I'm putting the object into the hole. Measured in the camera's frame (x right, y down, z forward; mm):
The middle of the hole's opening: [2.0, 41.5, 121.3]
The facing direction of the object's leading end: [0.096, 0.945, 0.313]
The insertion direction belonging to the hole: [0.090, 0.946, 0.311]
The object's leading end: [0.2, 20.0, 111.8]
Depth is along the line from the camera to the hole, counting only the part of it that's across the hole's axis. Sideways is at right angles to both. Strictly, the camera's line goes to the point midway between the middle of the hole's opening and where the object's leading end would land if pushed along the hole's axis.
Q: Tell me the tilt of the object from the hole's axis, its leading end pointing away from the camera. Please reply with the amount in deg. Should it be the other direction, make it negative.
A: 0

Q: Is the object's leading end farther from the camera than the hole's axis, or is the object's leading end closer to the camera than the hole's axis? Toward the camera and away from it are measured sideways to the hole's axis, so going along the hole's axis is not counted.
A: Closer

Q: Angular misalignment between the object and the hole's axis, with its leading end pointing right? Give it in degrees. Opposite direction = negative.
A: 0
